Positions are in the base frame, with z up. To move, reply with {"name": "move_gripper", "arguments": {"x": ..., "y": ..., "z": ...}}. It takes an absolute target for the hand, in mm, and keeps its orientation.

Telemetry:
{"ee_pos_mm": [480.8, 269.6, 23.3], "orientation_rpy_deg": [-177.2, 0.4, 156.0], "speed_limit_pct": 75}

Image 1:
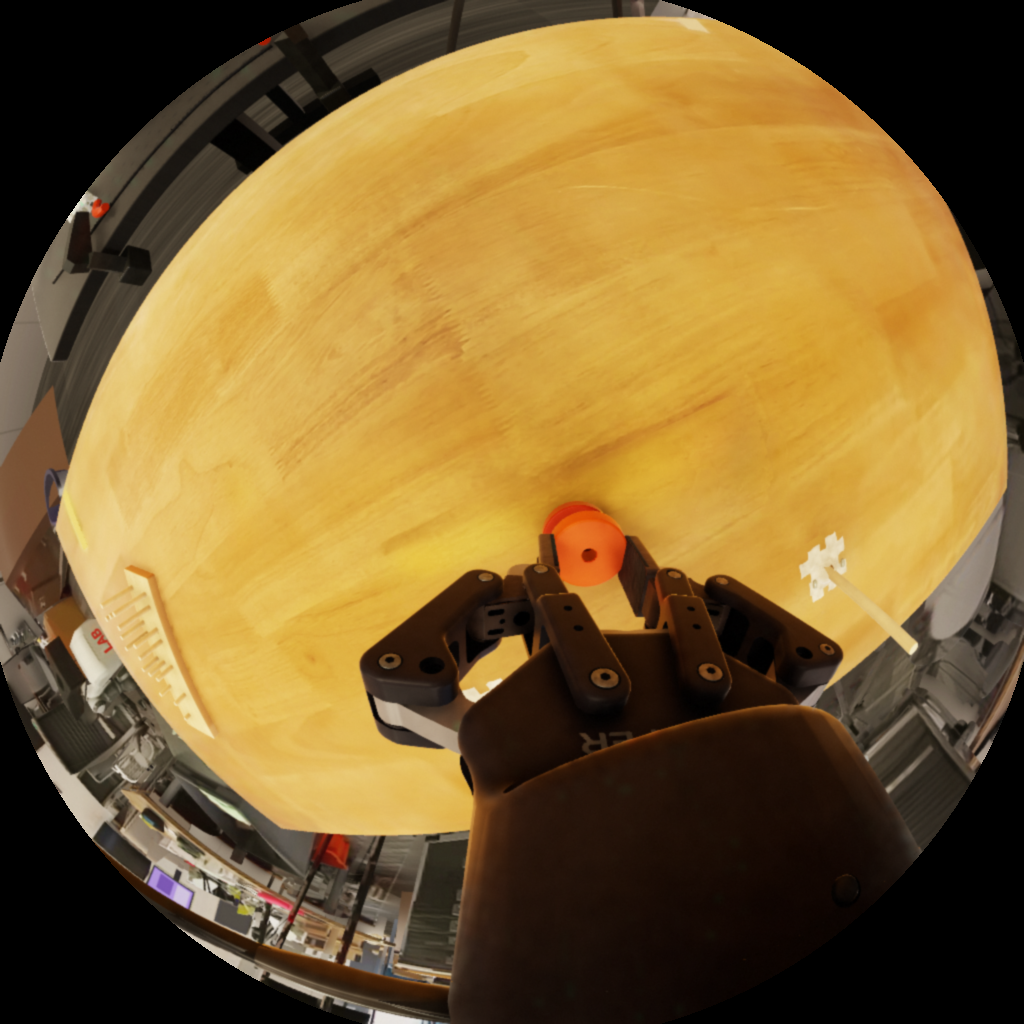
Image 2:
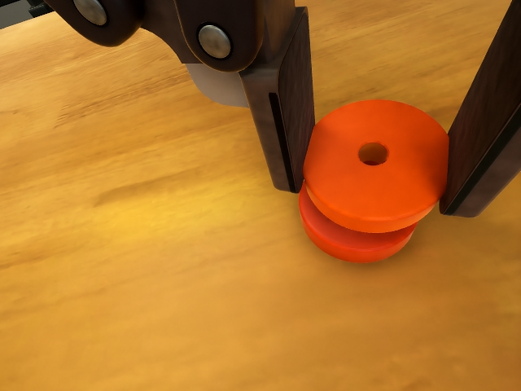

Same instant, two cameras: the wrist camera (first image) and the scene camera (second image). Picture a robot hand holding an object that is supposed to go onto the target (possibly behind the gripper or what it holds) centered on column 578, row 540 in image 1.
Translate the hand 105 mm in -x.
{"name": "move_gripper", "arguments": {"x": 375.8, "y": 269.6, "z": 23.3}}
